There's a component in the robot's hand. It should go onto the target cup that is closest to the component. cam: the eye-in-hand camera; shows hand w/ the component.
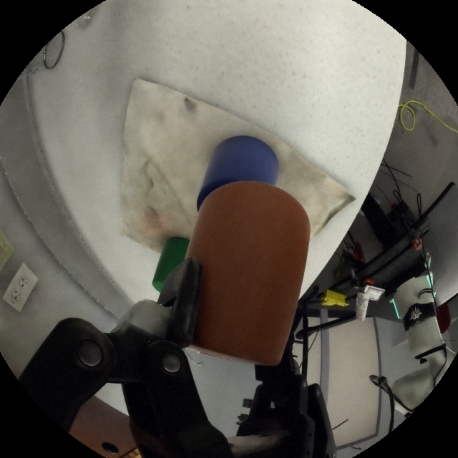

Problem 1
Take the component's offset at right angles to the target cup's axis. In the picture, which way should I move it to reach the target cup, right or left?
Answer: left
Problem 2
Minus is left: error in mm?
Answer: 18 mm
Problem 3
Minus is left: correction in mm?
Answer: -18 mm
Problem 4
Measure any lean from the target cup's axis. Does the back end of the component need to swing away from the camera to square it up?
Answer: No
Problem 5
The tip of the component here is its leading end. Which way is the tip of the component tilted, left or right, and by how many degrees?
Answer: Right, 3 degrees
